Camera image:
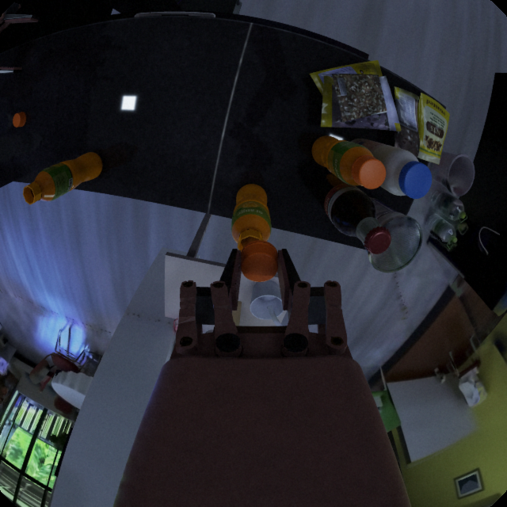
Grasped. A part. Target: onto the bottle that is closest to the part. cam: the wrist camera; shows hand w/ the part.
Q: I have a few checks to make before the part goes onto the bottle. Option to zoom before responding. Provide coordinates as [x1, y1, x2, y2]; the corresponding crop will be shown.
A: [210, 200, 320, 310]
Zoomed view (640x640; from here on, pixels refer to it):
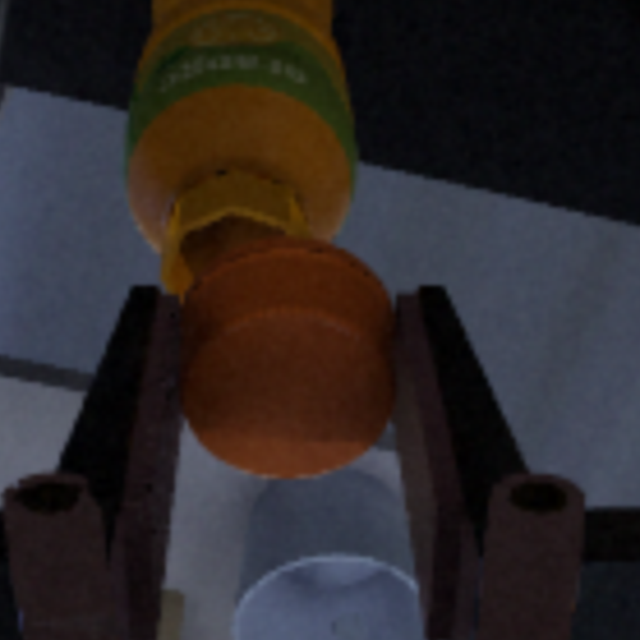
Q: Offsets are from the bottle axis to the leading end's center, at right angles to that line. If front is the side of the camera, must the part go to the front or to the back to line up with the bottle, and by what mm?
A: To the back, 10.7 mm.
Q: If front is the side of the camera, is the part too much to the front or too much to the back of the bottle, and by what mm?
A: Too much to the front, 10.7 mm.
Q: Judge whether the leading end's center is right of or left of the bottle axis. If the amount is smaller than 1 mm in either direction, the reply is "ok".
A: right
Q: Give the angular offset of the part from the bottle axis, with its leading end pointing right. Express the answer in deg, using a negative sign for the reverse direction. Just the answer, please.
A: 0
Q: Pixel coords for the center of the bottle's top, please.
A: (236, 274)
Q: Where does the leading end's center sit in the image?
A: (286, 328)
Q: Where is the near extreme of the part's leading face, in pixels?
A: (287, 236)
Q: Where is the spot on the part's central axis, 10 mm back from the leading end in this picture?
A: (287, 370)
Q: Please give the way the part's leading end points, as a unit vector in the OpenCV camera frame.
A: [0.00, -0.57, 0.82]
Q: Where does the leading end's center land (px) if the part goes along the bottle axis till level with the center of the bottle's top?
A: (282, 219)
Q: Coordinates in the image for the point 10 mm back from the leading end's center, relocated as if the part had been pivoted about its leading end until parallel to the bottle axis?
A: (288, 366)
